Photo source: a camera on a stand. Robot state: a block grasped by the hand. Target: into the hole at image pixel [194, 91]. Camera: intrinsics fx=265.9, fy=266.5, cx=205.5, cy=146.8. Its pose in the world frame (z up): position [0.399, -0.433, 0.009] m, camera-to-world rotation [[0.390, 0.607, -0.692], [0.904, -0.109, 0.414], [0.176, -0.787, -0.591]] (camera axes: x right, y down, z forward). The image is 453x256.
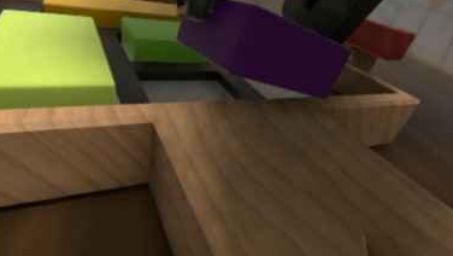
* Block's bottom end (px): (247,69)
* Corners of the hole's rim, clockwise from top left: (133,70), (218,71), (262,114), (159,121)
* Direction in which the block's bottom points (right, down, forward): [-0.32, 0.86, 0.40]
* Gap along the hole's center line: 13.5 mm
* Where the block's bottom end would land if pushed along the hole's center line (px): (233,118)
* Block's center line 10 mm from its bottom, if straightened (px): (260,23)
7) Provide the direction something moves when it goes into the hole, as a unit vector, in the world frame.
[0.00, 0.00, -1.00]
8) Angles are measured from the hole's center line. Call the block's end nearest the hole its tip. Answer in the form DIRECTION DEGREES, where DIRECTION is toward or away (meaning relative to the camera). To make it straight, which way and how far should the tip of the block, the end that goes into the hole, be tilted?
away 12
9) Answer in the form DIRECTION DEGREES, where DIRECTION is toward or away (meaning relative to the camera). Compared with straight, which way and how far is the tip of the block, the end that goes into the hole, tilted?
toward 12
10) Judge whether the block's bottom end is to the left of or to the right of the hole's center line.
Right
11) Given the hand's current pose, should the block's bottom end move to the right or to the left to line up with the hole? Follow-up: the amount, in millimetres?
Left, 12.2 mm
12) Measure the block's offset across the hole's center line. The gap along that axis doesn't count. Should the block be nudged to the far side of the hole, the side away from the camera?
Yes
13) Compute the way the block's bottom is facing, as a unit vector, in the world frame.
[0.12, -0.22, -0.97]
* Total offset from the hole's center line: 16.7 mm
